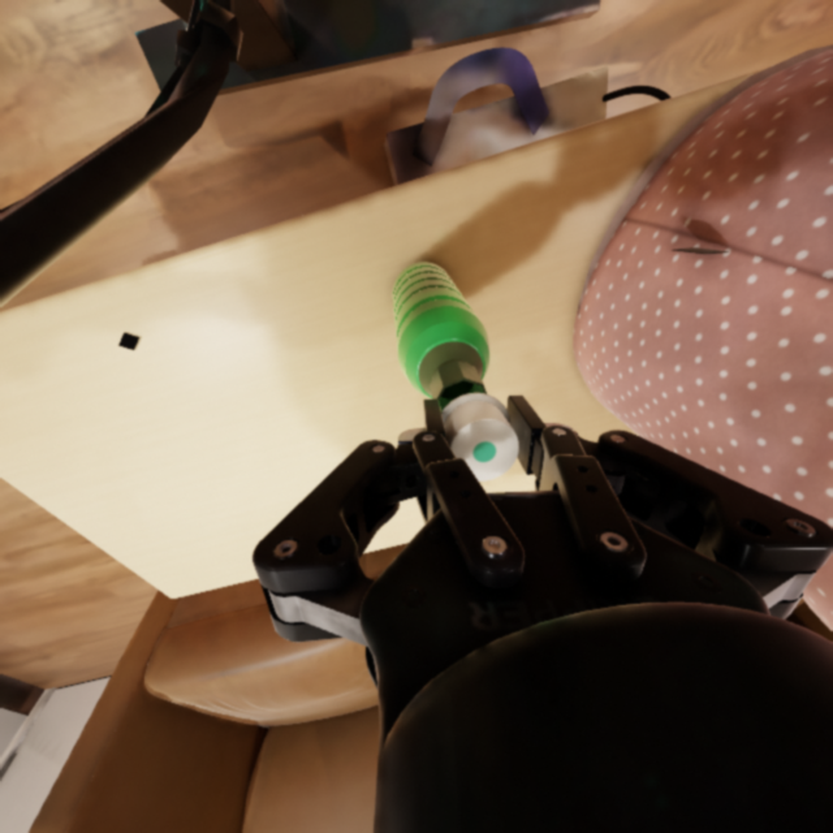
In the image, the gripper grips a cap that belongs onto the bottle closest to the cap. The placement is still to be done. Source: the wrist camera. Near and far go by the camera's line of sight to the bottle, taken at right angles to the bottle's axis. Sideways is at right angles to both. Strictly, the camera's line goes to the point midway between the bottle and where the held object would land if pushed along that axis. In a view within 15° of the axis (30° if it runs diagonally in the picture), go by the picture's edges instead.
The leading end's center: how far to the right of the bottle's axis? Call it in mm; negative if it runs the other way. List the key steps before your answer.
Leading end at (472, 427), bottle at (461, 402)
Gap along the axis ≈ 19.2 mm
Pushed straight on, it lands at (464, 405)
Its miss has a component of 1.6 px to the right
Scale that way ≈ 1.92 px/mm
Offset = 1.6 / 1.92 = 0.8 mm
So: 0.8
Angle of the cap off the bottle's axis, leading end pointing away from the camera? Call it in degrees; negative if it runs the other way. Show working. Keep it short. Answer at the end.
If it were straight, the cap would be seen about 39° from end-on
It's seen about 29° from end-on
Its rear end leans 39 - 29 = 10° nearer to the camera, so its leading end points further from the camera
So: 10
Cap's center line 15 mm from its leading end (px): (480, 442)
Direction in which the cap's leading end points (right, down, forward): [-0.07, -0.41, 0.91]
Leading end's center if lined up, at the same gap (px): (469, 424)
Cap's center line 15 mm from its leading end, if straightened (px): (480, 447)
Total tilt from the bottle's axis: 11 degrees
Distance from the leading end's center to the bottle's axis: 2.6 mm
